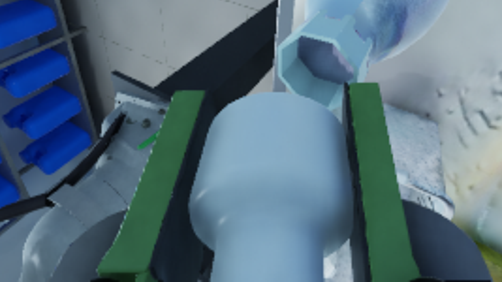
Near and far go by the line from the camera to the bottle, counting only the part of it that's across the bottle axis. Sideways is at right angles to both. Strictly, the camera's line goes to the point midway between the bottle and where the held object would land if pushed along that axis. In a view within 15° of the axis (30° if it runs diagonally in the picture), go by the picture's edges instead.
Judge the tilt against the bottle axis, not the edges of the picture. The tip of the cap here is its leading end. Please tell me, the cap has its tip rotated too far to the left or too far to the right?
Too far to the left.

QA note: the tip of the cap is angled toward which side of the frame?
Left

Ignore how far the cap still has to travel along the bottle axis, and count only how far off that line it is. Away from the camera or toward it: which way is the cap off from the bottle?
away

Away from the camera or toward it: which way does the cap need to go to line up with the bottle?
toward

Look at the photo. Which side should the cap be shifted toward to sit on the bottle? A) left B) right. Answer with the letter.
A
